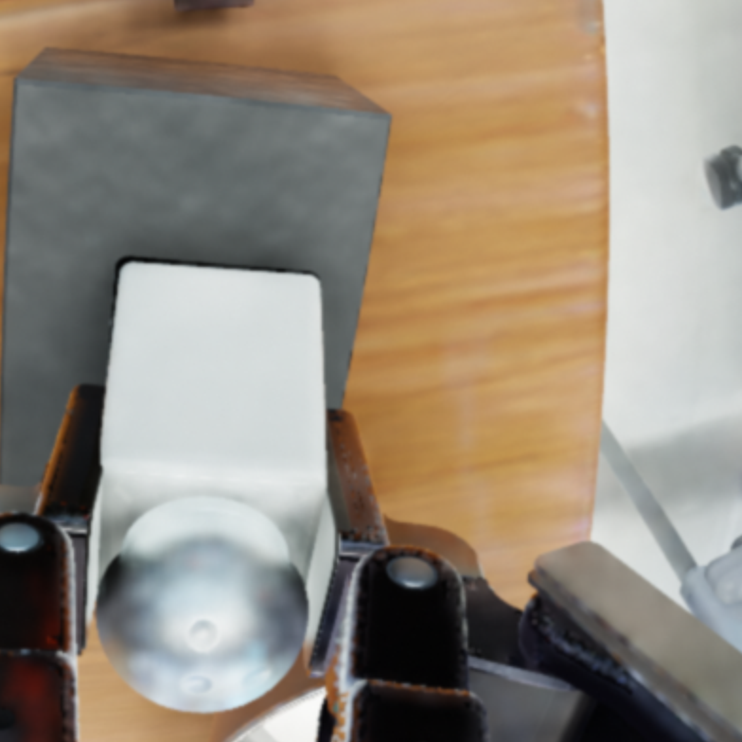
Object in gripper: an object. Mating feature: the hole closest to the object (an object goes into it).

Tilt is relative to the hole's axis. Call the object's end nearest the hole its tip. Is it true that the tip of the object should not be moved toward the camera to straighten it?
Yes
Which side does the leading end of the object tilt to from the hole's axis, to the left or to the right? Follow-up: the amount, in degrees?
Right, 6 deg
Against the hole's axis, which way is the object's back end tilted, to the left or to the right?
Left
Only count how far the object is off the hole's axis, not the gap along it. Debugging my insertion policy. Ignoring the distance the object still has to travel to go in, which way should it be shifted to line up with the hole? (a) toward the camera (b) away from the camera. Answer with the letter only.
b
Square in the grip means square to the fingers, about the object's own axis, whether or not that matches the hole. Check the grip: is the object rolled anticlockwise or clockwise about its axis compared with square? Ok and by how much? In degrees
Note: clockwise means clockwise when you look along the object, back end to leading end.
Anticlockwise, 2 deg
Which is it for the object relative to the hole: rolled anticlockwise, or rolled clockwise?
Anticlockwise
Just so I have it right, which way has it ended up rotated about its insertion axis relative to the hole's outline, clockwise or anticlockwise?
Anticlockwise
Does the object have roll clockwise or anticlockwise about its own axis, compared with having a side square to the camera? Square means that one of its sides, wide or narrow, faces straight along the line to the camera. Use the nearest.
Clockwise
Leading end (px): (213, 354)
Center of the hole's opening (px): (208, 357)
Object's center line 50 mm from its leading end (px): (206, 527)
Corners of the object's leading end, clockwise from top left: (120, 258), (321, 273), (298, 439), (115, 426)
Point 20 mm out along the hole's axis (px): (216, 408)
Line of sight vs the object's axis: 29 deg
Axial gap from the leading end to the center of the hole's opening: 4 mm
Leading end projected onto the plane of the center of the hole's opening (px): (212, 345)
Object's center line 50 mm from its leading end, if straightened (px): (238, 508)
